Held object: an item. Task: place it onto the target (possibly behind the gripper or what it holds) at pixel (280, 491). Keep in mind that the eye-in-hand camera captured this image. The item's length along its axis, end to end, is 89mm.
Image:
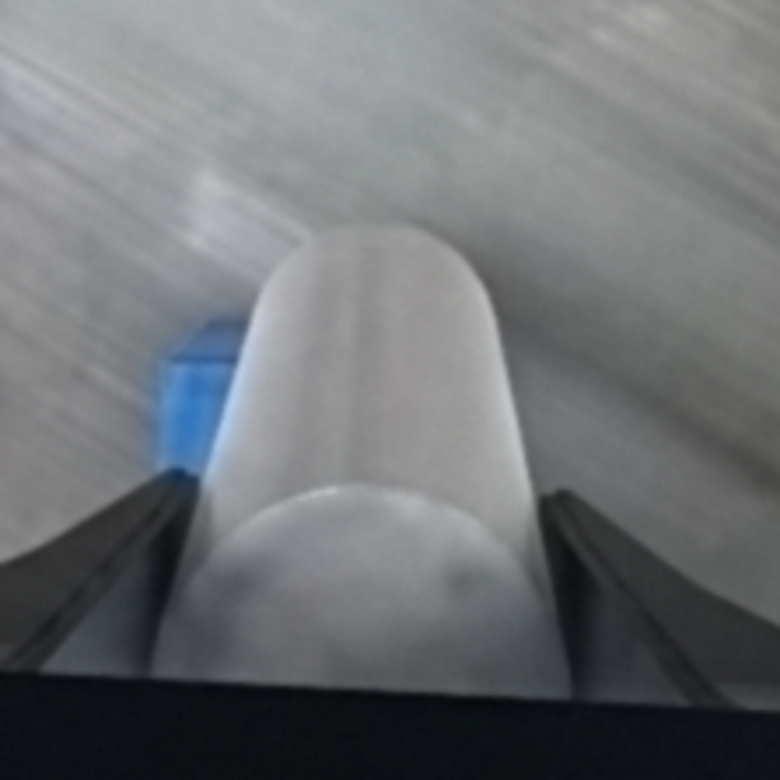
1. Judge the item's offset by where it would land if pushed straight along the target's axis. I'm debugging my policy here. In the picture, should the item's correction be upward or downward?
Downward
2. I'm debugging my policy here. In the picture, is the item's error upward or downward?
Upward
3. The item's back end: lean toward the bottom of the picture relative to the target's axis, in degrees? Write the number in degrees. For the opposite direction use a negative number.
+5
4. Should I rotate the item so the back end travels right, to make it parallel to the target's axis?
no
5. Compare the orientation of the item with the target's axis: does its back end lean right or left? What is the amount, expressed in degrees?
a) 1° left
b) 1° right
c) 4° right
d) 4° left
c
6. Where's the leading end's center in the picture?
[373, 348]
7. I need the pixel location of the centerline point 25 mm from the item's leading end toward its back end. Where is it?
[370, 416]
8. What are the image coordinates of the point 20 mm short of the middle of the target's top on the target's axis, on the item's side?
[255, 540]
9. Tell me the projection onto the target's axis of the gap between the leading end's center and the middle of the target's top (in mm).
4.7
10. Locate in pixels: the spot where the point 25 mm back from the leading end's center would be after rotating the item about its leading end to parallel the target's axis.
[354, 392]
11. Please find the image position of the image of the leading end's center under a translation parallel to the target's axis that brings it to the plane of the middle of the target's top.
[376, 341]
